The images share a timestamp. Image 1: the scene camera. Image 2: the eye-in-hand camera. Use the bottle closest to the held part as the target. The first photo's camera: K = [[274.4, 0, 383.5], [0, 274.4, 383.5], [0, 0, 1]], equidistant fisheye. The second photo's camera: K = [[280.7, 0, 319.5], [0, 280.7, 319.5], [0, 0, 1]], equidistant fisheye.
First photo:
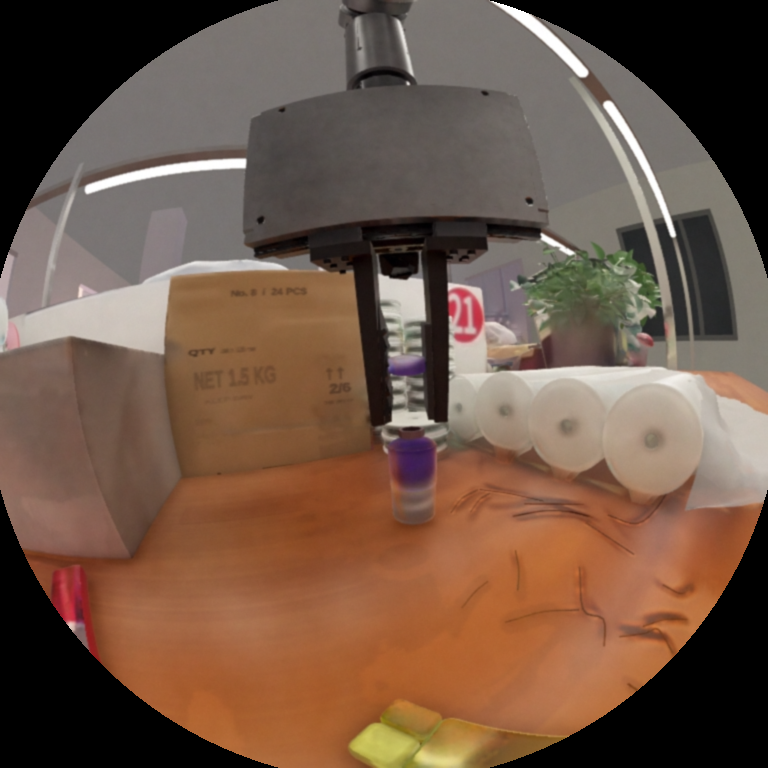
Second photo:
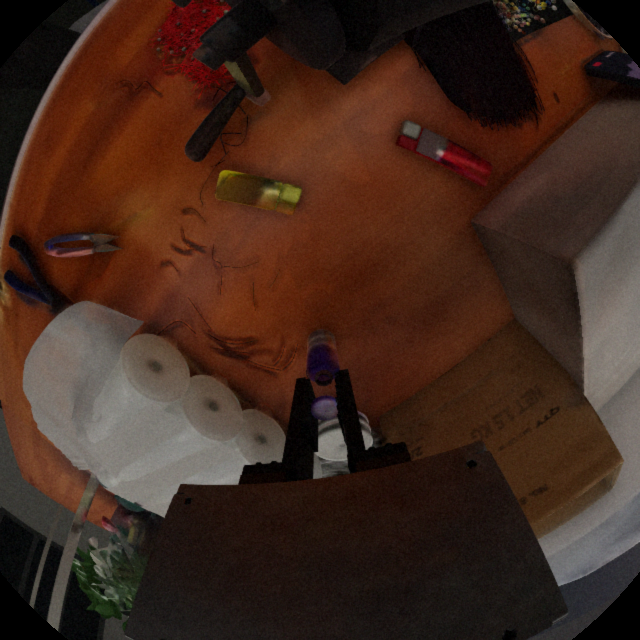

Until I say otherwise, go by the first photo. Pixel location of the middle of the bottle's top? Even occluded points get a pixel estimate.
(411, 428)
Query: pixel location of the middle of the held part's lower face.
(406, 372)
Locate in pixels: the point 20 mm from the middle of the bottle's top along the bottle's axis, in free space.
(409, 390)
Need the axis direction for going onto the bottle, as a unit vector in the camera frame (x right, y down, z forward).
[0.06, 1.00, 0.08]
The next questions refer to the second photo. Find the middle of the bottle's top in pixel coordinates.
(323, 380)
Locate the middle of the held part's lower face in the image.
(325, 404)
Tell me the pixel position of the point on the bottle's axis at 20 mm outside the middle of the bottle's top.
(325, 400)
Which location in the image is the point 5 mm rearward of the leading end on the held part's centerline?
(325, 409)
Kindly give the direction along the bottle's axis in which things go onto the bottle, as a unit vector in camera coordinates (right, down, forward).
[-0.04, -0.53, 0.85]
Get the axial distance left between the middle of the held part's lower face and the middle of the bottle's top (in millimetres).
29.7
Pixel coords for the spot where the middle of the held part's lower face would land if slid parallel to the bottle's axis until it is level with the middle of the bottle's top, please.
(322, 373)
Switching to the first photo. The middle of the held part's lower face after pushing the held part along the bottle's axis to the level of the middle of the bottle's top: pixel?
(410, 432)
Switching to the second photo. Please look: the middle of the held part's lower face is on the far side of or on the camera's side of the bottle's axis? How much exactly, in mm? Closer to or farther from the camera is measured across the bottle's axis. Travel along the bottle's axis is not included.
6.5 mm to the camera's side
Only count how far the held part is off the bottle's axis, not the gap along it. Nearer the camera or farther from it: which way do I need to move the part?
Farther from it.
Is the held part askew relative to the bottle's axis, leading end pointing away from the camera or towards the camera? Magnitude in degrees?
13° away
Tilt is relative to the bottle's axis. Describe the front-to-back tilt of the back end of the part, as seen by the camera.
Leaning toward the camera
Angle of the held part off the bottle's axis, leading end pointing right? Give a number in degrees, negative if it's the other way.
2
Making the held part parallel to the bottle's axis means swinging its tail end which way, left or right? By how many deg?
2° right
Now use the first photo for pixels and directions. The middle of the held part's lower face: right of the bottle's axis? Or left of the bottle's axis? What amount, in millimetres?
0.7 mm left
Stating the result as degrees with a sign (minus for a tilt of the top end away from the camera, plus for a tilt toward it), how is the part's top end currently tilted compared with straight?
+13°
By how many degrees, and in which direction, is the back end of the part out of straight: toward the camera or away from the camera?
13°, toward the camera
